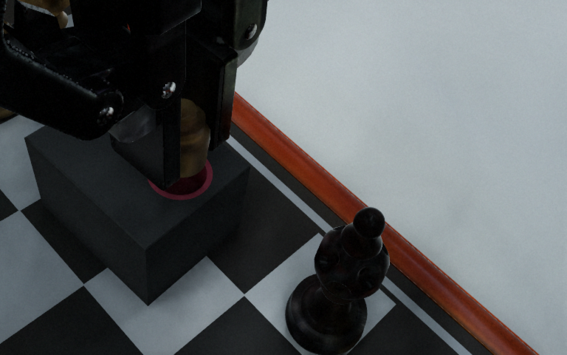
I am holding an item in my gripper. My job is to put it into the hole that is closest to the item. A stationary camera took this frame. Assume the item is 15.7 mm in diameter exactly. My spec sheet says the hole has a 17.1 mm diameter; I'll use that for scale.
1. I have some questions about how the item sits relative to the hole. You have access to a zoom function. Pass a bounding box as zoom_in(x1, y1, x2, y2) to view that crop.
zoom_in(120, 90, 280, 250)
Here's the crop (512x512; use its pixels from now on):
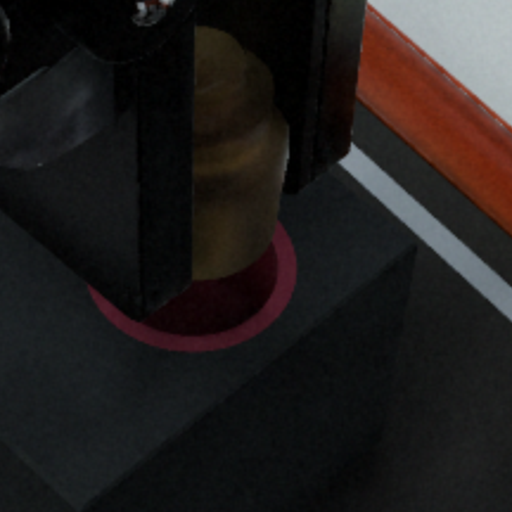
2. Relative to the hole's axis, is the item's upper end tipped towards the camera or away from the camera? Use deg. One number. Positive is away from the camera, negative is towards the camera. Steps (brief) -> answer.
If it were straight, the item would be seen about 37° from end-on
It's seen about 36° from end-on
Its upper end leans 37 - 36 = 1° towards the camera, so its bottom points away from the camera
=> -1
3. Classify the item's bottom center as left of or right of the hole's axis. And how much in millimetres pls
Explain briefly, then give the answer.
Bottom at (199,220), hole at (191,264)
Gap along the axis ≈ 11.6 mm
Pushed straight in, it lands at (196,291)
Its miss has a component of 5.5 px right
Scale that way ≈ 10.23 px/mm
Offset = 5.5 / 10.23 = 0.5 mm
=> right, 0.5 mm
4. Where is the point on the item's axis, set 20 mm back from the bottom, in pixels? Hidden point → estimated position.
(200,84)
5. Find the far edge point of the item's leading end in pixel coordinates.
(201,158)
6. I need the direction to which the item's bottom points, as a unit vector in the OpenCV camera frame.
[-0.14, 0.56, 0.82]
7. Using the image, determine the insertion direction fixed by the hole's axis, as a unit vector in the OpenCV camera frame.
[-0.15, 0.58, 0.80]
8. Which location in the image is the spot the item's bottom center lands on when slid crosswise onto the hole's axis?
(194,192)
